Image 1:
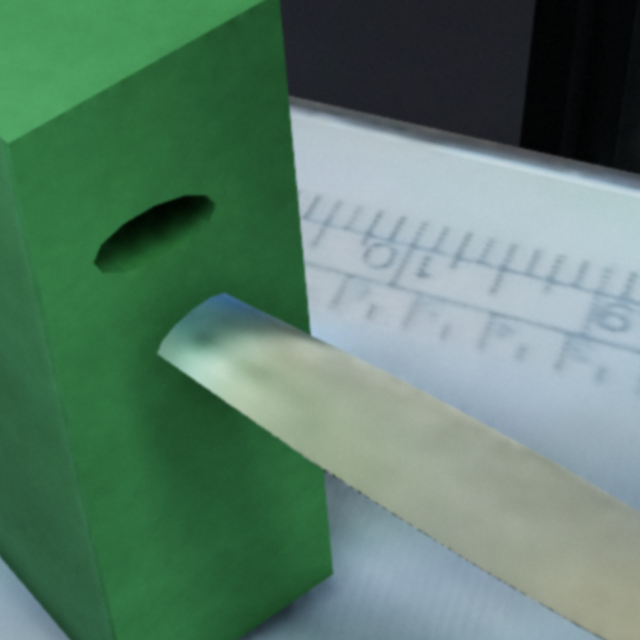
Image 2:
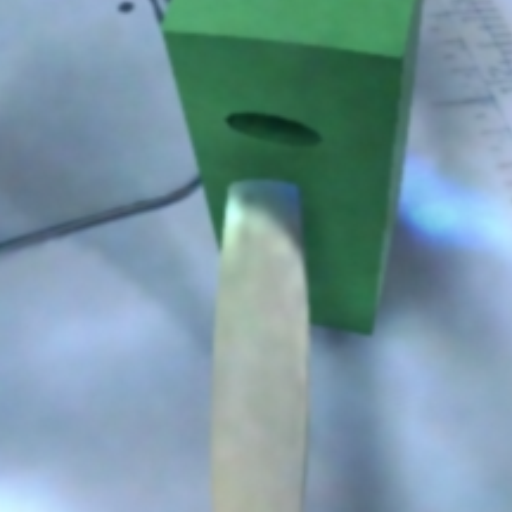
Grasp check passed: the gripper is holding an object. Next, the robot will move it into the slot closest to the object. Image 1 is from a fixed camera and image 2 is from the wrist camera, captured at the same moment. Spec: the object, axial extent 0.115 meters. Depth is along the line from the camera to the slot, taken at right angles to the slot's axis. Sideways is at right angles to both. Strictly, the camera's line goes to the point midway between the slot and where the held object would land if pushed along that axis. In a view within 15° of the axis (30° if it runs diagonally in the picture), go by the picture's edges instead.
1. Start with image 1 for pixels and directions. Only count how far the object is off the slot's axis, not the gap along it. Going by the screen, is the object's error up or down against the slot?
The error is down on the screen.

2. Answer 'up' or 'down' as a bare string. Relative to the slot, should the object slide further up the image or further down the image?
up

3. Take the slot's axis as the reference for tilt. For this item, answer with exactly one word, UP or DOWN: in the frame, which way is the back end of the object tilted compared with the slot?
UP

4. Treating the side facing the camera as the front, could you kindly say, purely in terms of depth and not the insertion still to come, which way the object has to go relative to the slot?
Toward the front

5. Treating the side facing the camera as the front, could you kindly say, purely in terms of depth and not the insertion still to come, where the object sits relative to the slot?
Behind it

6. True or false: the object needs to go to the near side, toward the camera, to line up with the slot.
True

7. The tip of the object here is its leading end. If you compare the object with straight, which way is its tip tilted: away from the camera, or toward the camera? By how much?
Toward the camera, 7 degrees
